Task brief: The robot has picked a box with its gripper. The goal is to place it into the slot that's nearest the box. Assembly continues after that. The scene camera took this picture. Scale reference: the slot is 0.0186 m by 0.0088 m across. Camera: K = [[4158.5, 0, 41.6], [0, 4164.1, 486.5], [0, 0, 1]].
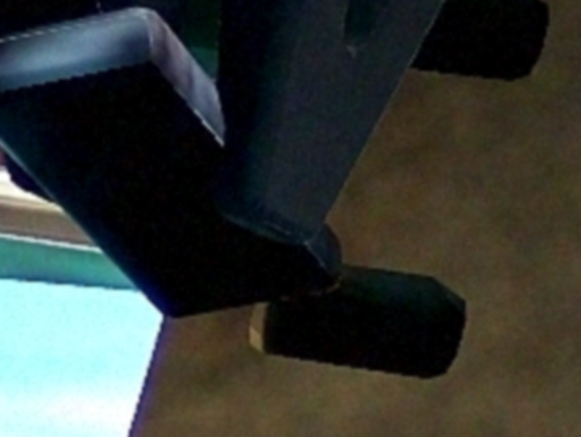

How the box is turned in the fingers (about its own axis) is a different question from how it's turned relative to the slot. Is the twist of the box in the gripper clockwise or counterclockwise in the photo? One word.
counterclockwise
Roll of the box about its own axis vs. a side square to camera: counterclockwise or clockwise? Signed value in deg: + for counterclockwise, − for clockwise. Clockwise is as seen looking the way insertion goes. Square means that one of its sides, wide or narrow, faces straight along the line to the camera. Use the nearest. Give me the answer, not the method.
-35
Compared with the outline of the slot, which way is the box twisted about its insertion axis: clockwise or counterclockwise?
It's twisted counterclockwise.
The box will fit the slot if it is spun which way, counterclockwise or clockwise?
clockwise
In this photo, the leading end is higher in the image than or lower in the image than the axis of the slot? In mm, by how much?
2.8 mm higher
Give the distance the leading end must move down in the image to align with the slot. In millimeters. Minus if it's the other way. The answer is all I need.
2.8
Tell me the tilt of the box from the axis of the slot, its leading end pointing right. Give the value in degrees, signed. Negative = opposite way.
-1
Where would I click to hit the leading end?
[254, 281]
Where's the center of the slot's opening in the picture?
[358, 316]
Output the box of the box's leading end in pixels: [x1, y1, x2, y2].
[162, 233, 349, 328]
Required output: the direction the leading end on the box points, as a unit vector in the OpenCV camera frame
[0.37, 0.32, 0.87]
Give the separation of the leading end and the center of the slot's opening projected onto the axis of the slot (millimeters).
4.1
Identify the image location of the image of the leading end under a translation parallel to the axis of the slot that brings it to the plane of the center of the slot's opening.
[271, 299]
